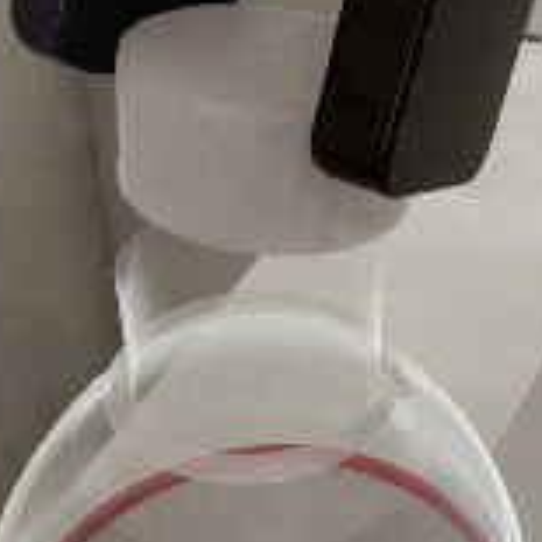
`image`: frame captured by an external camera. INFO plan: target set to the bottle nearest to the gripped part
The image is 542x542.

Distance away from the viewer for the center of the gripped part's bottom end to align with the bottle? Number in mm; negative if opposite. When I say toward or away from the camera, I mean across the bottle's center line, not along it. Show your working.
Lower end at [269, 179], bottle at [259, 367]
Gap along the axis ≈ 16.6 mm
Pushed straight on, it lands at [274, 318]
Its miss has a component of 48.0 px away from the viewer
Scale that way ≈ 5.79 px/mm
Offset = 48.0 / 5.79 = 8.3 mm
Answer: -8.3

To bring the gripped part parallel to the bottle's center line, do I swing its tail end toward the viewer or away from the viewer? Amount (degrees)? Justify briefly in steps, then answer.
If it were straight, the gripped part would be seen about 64° from end-on
It's seen about 62° from end-on
Its tail end leans 64 - 62 = 2° toward the viewer, so its lower end points away from the viewer
Answer: away, 2 deg

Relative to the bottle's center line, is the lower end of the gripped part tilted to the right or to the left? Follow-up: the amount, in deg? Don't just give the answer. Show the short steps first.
Lower end at [269, 179]
10 mm back along its center line: [276, 81]
If it were straight, that would be at [266, 79]
The difference has a component of 9.7 px to the right
At about 11.26 px/mm, that's 9.7 / 11.26 = 0.9 mm
Its tail end leans asin(0.9 / 10) = 5° that way, so its lower end points to the left
Answer: left, 5 deg

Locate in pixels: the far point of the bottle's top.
[257, 288]
